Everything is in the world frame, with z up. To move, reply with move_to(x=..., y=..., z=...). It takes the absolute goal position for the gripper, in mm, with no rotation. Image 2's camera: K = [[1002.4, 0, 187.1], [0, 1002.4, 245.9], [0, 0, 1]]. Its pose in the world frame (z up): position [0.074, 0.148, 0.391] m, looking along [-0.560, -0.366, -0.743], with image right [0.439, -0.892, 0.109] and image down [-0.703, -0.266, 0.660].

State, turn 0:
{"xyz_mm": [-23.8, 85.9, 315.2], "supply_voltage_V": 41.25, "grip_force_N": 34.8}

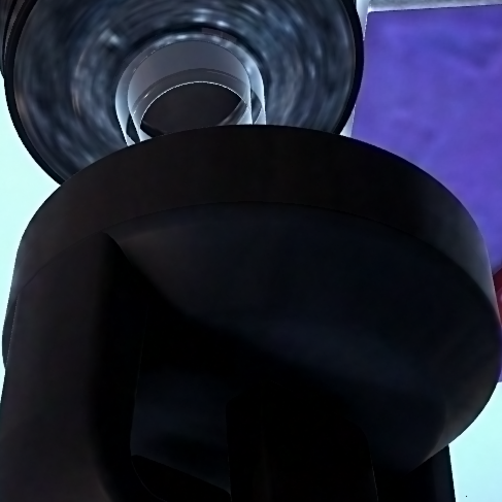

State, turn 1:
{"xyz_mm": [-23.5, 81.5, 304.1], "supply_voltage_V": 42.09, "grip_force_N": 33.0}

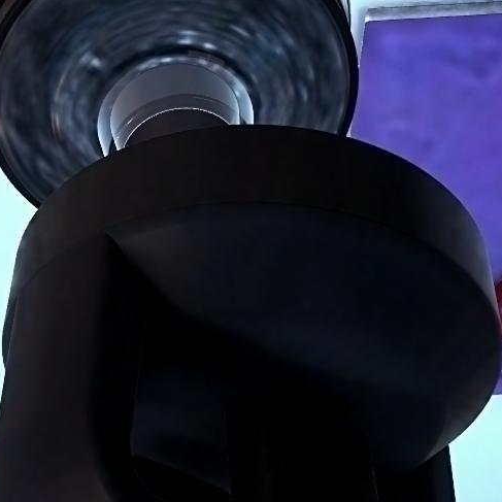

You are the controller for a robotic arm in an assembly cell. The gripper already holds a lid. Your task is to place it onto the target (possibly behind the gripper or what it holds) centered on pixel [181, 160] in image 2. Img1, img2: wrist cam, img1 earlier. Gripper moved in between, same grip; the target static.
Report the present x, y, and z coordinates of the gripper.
[-23.5, 81.5, 304.1]

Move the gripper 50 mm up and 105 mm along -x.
move_to(x=-128.5, y=81.5, z=354.1)

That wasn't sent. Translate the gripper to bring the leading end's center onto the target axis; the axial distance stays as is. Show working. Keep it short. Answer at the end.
Now at [-23.5, 81.5, 304.1]
Move by [-3.1, 6.2, 0.0]
x: -23.5 - 3.1 = -26.6
y: 81.5 + 6.2 = 87.7
z: 304.1 + 0.0 = 304.1
=> move_to(x=-26.6, y=87.7, z=304.1)
